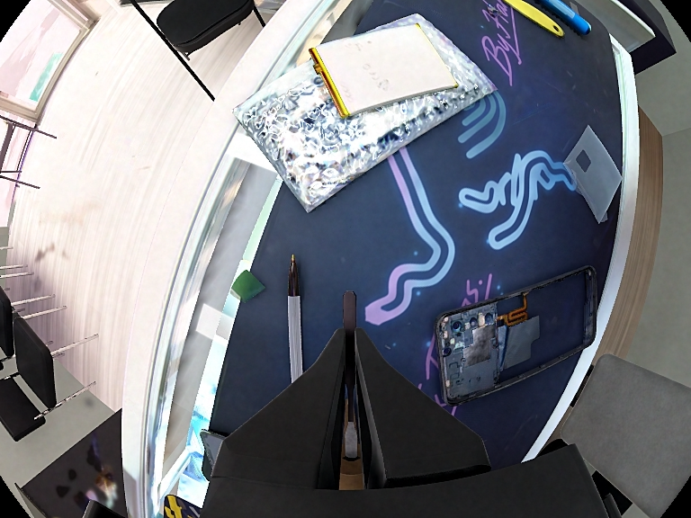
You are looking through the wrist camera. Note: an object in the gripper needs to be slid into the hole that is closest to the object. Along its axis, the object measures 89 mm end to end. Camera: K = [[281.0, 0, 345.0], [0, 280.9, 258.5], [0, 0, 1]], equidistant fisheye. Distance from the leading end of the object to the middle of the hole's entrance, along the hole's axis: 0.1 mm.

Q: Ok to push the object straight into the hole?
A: Yes. It's lined up and straight, so push it straight in.

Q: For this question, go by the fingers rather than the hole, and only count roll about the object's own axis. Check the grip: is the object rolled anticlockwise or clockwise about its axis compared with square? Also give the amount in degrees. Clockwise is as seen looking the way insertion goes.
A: Can't tell exactly from this view: somewhere between 25.0 degrees clockwise and 6.0 degrees anticlockwise. A closer look or another angle would help.

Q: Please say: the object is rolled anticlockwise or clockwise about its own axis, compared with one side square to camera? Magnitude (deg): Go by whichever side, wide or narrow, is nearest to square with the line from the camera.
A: Unclear from this view: somewhere between 38.0 degrees clockwise and 6.0 degrees clockwise. I'd look again from closer, or from another side.
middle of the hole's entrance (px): (351, 458)
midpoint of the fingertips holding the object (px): (350, 339)
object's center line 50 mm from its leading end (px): (350, 377)
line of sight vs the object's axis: 46.2 degrees
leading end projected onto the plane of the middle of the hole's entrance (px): (351, 457)
